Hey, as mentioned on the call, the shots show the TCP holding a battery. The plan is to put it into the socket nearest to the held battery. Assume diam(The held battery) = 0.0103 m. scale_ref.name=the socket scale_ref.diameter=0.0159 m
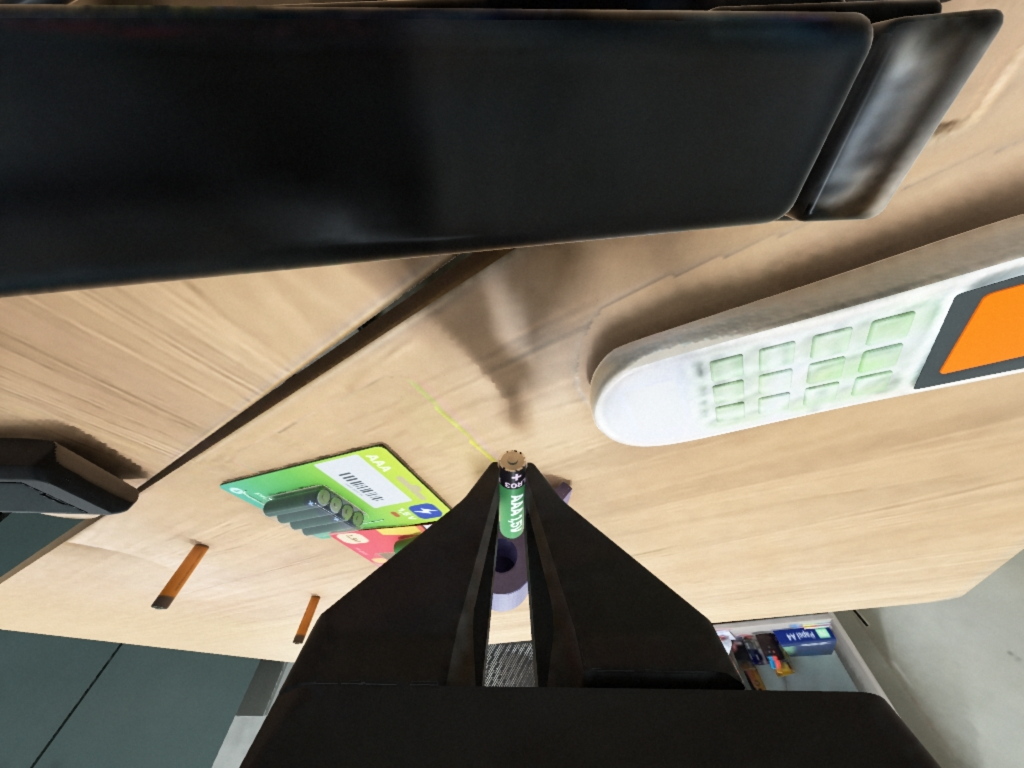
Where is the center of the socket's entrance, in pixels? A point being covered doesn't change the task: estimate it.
(501, 554)
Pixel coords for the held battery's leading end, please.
(511, 527)
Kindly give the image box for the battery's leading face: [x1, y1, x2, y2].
[499, 516, 523, 539]
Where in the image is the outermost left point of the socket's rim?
(485, 555)
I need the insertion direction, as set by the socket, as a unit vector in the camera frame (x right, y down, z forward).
[-0.01, 0.74, 0.68]
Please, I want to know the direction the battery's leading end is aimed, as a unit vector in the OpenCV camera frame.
[-0.01, 0.81, 0.59]
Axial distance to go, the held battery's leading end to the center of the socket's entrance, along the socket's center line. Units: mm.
34.6 mm
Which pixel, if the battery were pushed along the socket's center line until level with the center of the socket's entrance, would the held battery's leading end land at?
(510, 555)
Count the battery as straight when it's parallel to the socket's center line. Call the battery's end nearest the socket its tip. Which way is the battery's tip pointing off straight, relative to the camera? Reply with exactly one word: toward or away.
toward
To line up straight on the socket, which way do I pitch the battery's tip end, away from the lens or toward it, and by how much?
Away from the lens, 6°
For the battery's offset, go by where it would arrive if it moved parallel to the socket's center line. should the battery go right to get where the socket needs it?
no
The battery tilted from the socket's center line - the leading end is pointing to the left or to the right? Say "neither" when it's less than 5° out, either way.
neither
